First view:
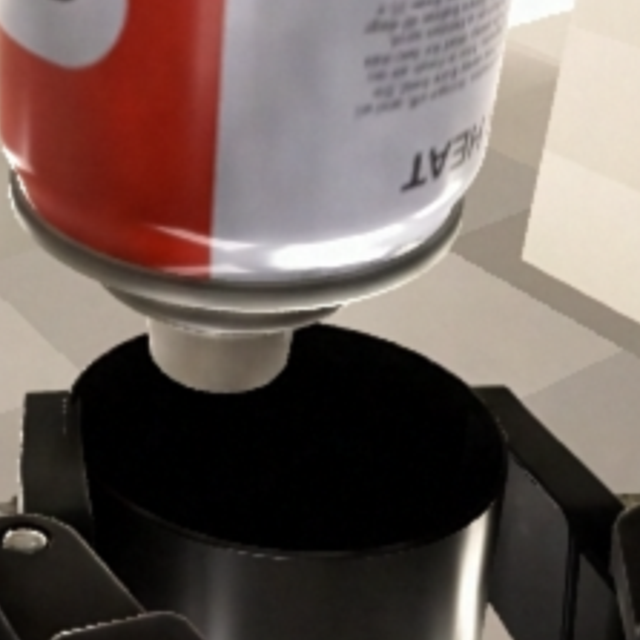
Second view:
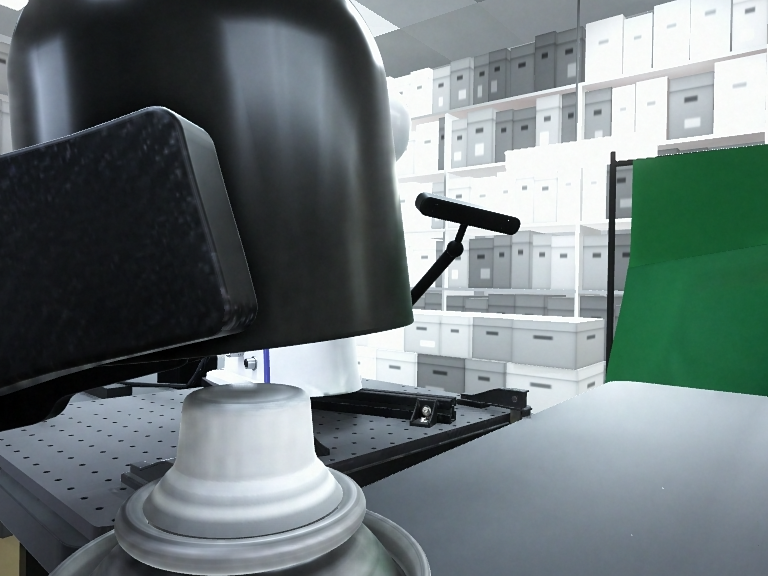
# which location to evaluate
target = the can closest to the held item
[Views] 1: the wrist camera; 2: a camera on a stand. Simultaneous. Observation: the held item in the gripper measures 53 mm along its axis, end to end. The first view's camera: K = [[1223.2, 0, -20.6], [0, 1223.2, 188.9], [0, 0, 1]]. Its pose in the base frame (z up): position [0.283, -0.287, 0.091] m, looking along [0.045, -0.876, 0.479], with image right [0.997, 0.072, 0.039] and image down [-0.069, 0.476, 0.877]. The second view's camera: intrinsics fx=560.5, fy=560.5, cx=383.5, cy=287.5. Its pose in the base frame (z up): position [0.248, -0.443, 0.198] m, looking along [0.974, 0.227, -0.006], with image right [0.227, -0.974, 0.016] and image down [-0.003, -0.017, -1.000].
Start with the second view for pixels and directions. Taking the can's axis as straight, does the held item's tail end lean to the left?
yes
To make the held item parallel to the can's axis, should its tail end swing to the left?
no
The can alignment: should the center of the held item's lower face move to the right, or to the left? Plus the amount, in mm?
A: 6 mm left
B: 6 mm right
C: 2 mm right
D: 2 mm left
C
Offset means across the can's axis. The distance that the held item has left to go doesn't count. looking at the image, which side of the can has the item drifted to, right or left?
left
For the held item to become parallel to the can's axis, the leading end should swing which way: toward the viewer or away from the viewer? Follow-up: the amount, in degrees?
away, 2.7°
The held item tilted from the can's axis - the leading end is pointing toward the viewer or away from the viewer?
toward
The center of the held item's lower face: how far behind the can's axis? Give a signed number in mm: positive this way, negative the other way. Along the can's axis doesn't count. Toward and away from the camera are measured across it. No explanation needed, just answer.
8
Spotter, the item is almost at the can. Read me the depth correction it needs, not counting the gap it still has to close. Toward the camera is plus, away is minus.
+8 mm
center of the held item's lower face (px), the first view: (277, 416)
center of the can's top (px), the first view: (218, 354)
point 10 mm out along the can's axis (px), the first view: (213, 418)
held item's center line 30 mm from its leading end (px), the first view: (266, 611)
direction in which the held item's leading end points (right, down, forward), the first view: [-0.04, -0.93, -0.37]
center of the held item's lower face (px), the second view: (237, 340)
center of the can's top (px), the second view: (248, 391)
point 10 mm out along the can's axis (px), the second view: (249, 318)
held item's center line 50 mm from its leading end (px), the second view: (205, 7)
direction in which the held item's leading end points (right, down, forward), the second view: [0.10, 0.99, -0.01]
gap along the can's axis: 6 mm
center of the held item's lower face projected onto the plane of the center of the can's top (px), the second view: (237, 381)
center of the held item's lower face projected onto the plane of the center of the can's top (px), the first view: (281, 375)
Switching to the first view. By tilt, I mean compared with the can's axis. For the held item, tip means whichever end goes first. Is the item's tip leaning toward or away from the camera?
It's leaning away from the camera.
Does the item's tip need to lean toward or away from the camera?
It needs to lean toward the camera.
